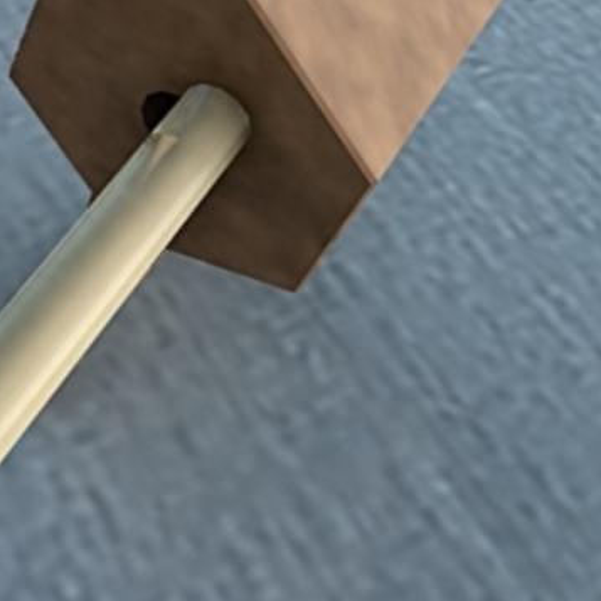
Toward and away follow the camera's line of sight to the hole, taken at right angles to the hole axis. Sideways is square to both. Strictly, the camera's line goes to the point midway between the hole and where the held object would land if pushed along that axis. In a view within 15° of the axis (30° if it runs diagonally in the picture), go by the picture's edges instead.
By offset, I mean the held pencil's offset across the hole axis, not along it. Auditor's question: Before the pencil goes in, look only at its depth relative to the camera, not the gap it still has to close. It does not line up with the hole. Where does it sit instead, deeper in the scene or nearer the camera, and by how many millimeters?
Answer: Nearer the camera, 6.4 mm
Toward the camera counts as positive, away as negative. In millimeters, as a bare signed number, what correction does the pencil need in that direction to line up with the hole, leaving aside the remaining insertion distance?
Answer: -6.4
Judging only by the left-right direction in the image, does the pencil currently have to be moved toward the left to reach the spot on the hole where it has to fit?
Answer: Yes
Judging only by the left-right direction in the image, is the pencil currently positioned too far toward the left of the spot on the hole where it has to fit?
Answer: No
